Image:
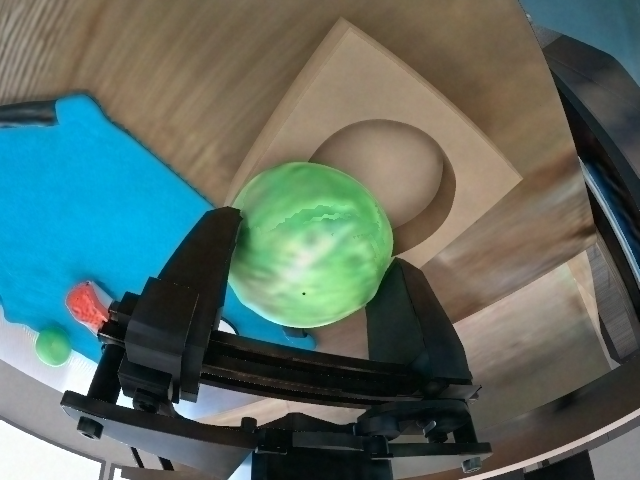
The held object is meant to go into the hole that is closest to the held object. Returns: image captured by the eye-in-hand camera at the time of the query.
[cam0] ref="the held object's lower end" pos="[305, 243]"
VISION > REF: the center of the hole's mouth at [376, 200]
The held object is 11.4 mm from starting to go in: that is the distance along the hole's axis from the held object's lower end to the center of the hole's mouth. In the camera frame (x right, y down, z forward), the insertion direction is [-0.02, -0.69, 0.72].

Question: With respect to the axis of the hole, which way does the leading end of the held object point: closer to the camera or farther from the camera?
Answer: farther
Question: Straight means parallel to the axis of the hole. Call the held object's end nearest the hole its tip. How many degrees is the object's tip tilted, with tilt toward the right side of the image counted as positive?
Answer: -2°
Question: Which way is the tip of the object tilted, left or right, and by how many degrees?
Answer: Left, 2 degrees
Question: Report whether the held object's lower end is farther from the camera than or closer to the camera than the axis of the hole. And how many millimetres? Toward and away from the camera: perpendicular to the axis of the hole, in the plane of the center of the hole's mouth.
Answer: 7.6 mm farther
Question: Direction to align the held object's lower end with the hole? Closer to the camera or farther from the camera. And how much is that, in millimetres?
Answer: 7.6 mm closer
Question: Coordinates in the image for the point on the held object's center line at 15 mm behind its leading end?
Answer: [305, 269]
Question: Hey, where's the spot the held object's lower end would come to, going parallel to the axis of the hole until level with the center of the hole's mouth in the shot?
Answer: [306, 222]
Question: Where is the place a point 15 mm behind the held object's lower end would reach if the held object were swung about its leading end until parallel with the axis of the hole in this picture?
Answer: [305, 274]
